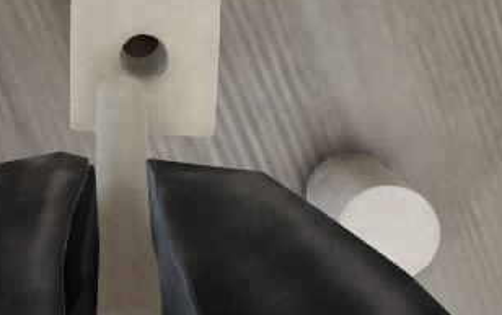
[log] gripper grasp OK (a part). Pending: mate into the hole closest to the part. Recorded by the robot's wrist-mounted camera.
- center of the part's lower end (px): (120, 92)
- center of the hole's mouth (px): (144, 57)
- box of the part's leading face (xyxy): [97, 73, 143, 110]
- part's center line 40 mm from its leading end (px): (127, 280)
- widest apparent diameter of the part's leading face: 46 px
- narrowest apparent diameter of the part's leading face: 37 px
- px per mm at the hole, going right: 5.1
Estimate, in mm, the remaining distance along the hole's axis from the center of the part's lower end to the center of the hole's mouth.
Unclear from nearly end-on: probably 0 to 9 mm. A side view would settle it.
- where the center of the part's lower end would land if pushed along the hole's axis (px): (120, 84)
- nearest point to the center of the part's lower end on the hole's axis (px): (145, 63)
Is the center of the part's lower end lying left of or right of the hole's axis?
left
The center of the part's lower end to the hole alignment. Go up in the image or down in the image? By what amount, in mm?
up, 5 mm
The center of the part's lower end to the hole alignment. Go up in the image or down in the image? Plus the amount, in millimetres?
up, 5 mm
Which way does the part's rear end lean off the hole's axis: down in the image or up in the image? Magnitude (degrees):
down, 24 degrees
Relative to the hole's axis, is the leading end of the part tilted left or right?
left
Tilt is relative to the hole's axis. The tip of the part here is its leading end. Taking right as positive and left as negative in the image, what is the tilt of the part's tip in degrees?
-2°
